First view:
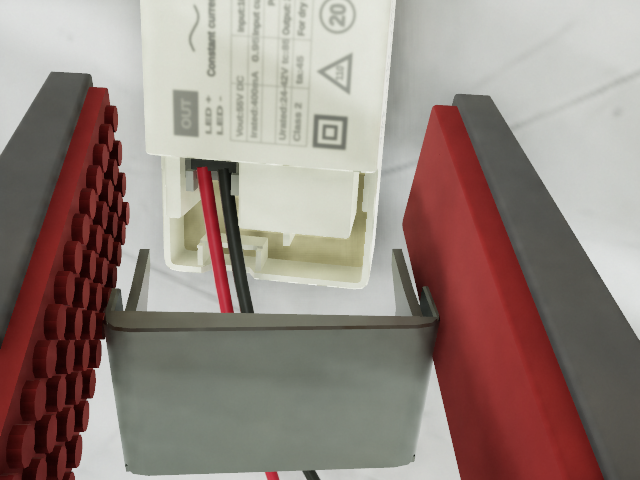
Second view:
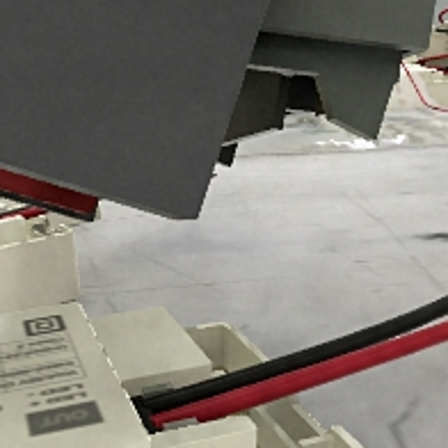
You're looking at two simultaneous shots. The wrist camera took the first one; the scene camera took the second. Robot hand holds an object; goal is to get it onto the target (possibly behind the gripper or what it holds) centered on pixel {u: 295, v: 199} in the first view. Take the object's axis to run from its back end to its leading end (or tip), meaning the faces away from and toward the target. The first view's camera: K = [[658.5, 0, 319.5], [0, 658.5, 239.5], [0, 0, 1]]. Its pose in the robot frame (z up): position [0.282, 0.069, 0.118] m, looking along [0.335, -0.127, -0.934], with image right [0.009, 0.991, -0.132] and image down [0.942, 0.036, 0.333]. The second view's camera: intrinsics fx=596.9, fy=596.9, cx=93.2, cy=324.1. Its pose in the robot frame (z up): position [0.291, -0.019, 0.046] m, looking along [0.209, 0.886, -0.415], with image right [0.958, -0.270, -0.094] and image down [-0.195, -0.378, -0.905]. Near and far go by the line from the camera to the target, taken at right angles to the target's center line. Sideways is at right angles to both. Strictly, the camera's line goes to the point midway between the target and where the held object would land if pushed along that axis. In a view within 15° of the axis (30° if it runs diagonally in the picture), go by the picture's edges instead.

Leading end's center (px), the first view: (272, 312)
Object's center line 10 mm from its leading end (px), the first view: (273, 359)
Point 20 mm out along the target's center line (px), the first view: (272, 238)
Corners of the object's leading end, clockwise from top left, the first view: (139, 248), (401, 248), (385, 366), (152, 370)
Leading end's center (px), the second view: (207, 155)
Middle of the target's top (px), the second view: (141, 338)
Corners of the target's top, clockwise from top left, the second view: (81, 318), (162, 304), (215, 361), (114, 381)
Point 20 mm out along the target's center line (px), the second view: (131, 192)
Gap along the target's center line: 23.1 mm
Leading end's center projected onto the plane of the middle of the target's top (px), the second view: (209, 322)
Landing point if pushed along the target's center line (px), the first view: (298, 255)
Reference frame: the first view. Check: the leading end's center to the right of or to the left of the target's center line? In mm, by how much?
Right, 5.0 mm
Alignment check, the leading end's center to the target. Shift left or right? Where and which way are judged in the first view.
Left
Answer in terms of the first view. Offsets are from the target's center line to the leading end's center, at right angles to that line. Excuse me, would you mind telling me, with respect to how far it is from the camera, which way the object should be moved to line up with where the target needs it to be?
Nearer the camera
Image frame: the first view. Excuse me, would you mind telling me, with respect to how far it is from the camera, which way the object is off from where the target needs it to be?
Too far from the camera
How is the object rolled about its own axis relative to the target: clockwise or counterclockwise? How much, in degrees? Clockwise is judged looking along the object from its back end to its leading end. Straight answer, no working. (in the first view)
Clockwise, 1 deg
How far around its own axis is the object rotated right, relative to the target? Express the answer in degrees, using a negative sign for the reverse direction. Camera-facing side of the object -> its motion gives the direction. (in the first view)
1
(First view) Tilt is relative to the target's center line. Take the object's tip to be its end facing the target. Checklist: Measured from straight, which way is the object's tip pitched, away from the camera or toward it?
The tip is pitched 6° toward the camera.
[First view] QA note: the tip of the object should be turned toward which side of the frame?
Right
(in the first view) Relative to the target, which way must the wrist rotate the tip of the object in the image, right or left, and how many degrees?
Right, 16 degrees
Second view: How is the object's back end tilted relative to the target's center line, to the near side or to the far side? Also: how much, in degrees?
Far side, 16 deg
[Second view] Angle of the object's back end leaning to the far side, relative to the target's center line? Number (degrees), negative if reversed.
16
